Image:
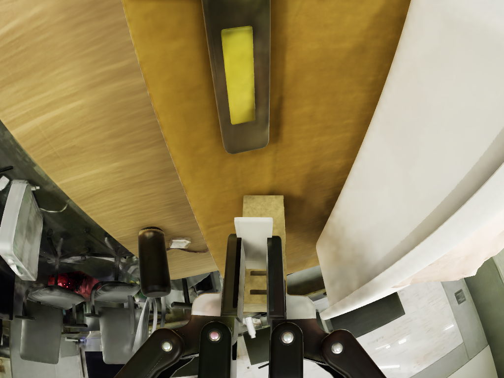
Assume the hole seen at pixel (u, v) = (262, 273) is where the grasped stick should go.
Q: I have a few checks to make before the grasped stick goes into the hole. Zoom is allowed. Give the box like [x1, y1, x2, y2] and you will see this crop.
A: [210, 210, 310, 310]
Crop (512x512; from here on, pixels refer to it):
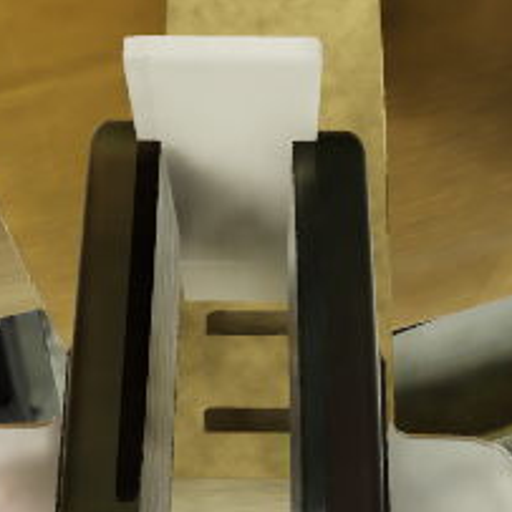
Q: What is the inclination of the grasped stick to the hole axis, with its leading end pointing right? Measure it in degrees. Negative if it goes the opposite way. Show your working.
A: Leading end at (238, 296)
50 mm back along its center line: (226, 82)
If it were straight, that would be at (230, 112)
The difference has a component of 4.0 px left
At about 12.59 px/mm, that's 4.0 / 12.59 = 0.3 mm
Its back end leans asin(0.3 / 50) = 0° that way
So: 0
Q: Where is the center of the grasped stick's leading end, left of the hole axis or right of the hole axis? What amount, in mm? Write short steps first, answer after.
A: Leading end at (238, 296), hole at (269, 323)
Gap along the axis ≈ 21.7 mm
Pushed straight in, it lands at (240, 345)
Its miss has a component of 29.6 px left
Scale that way ≈ 7.84 px/mm
Offset = 29.6 / 7.84 = 3.8 mm
So: left, 3.8 mm
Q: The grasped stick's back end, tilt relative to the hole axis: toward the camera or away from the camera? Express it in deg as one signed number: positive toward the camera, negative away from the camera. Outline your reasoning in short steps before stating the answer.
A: Leading end at (238, 296)
50 mm back along its center line: (226, 82)
If it were straight, that would be at (230, 112)
The difference has a component of 30.5 px away from the camera
At about 11.32 px/mm, that's 30.5 / 11.32 = 2.7 mm
Its back end leans asin(2.7 / 50) = 3° that way, so its leading end points toward the camera
So: -3
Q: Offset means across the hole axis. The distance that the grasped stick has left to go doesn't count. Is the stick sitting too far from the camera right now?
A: No
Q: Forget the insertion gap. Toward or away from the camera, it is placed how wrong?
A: Too much toward the camera
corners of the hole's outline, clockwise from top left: (206, 310), (333, 310), (334, 335), (205, 335)
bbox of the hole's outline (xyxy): [205, 310, 334, 335]
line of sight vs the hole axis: 16°
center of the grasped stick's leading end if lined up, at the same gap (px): (271, 271)
